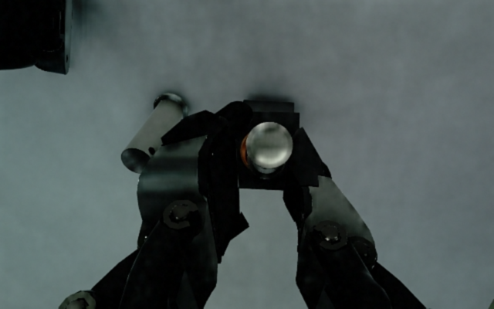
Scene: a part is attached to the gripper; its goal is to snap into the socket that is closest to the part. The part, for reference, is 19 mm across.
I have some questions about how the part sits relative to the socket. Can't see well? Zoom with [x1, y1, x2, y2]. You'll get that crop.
[230, 80, 330, 180]
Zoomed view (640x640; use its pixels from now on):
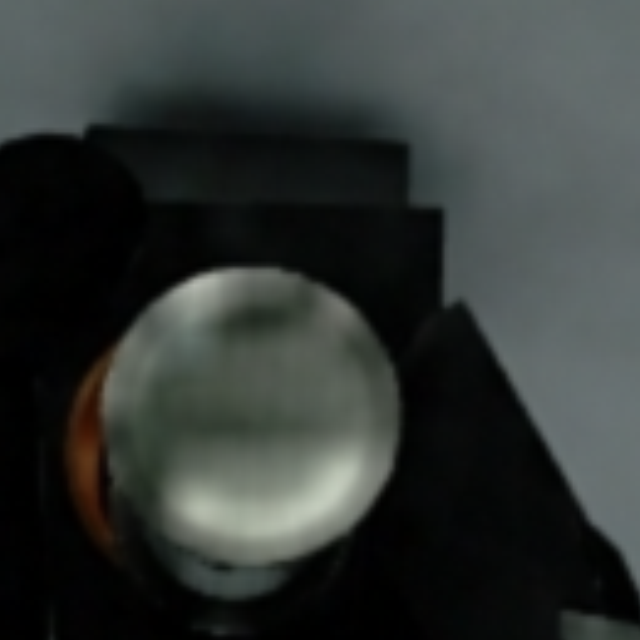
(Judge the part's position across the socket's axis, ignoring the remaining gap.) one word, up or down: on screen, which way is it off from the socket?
down
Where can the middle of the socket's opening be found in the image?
[211, 452]
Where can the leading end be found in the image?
[232, 510]
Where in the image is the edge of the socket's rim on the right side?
[347, 451]
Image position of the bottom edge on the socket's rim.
[212, 588]
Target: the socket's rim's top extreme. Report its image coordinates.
[210, 317]
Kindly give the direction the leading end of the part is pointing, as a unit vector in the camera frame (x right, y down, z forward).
[0.05, 0.09, 1.00]
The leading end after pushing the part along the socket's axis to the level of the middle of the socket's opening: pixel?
[232, 513]
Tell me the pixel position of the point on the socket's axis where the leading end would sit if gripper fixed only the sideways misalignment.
[210, 447]
